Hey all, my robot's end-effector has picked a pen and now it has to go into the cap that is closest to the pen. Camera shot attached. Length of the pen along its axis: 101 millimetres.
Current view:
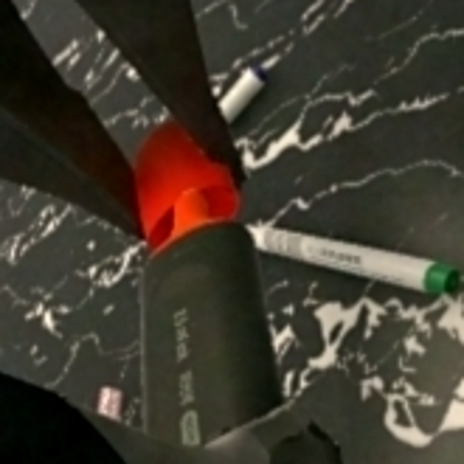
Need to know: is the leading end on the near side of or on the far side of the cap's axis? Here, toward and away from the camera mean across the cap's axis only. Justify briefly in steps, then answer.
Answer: Leading end at (189, 190), cap at (192, 222)
Gap along the axis ≈ 1.2 mm
Pushed straight in, it lands at (188, 187)
Its miss has a component of 34.7 px to the near side
Scale that way ≈ 3.01 px/mm
Offset = 34.7 / 3.01 = 11.5 mm
So: near side

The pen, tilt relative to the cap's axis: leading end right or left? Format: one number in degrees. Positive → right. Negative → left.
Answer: 6

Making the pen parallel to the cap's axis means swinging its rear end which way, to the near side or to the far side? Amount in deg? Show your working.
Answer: If it were straight, the pen would be seen about 41° from end-on
It's seen about 34° from end-on
Its rear end leans 41 - 34 = 7° to the near side, so its leading end points to the far side
So: 7° to the far side

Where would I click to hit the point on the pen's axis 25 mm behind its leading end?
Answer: (195, 256)

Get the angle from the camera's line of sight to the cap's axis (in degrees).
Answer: 44

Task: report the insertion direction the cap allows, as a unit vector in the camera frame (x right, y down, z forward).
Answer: [-0.18, -0.81, 0.56]

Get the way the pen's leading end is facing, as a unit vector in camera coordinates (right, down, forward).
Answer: [-0.04, -0.75, 0.66]

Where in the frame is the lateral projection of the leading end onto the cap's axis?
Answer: (193, 225)

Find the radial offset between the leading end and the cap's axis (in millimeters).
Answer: 11.6
